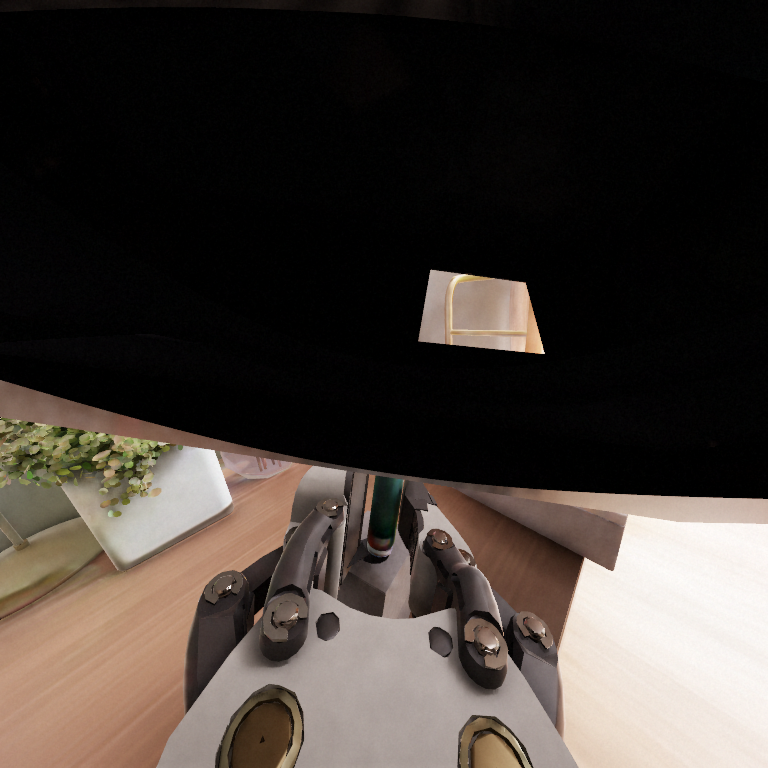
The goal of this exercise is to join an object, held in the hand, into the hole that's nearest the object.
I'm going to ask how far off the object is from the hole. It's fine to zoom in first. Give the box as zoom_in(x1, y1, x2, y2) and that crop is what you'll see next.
zoom_in(300, 440, 470, 610)
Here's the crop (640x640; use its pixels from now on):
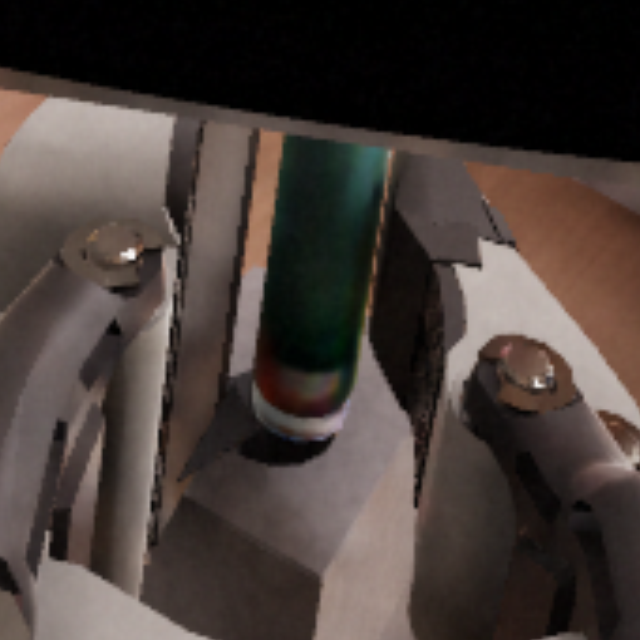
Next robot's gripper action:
Shift the object 3.5 mm left and 2.1 mm farther from the camera. Then slide it straight in.
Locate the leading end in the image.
(299,404)
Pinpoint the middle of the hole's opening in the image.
(274,414)
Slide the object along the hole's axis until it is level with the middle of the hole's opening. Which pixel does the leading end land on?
(296,428)
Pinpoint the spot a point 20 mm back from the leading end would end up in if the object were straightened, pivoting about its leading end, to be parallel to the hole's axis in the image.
(317,279)
